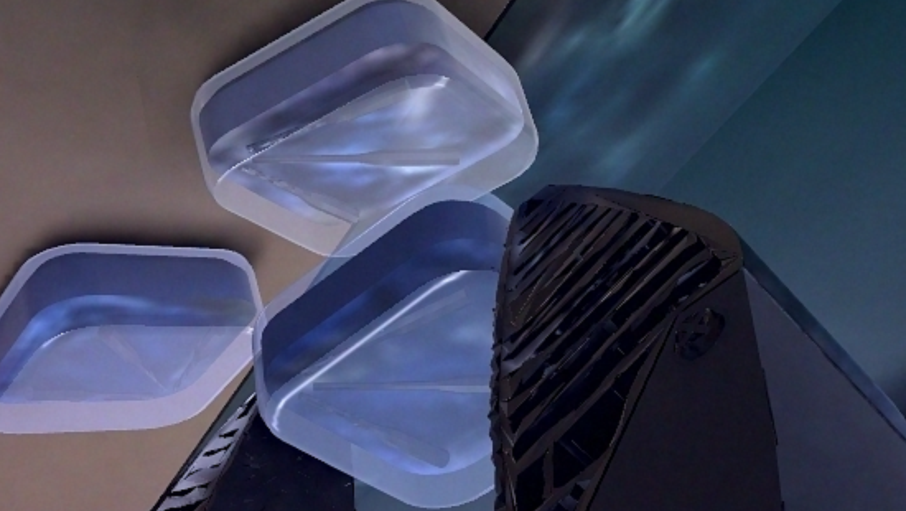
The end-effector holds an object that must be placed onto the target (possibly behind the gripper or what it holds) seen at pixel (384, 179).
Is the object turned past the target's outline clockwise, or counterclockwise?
counterclockwise
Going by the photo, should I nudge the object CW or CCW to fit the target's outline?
Nudge it 8° CW.
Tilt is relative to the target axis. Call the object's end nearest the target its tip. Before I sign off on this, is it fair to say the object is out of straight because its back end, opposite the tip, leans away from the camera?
No
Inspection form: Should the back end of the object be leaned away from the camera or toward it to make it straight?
The back end should be leaned 18° away from the camera.
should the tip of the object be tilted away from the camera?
no
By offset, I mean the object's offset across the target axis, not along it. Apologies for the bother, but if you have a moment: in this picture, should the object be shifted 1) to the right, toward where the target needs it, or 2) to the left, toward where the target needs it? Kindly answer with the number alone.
2
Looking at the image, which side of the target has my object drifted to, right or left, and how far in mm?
Right, 1.6 mm
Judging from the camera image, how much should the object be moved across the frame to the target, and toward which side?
1.6 mm toward the left
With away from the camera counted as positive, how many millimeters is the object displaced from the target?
-3.0 mm
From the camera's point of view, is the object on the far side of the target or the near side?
The near side
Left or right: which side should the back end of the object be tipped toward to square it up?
Right
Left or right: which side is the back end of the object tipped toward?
Left
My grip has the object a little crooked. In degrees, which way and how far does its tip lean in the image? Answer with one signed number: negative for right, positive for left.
-4°
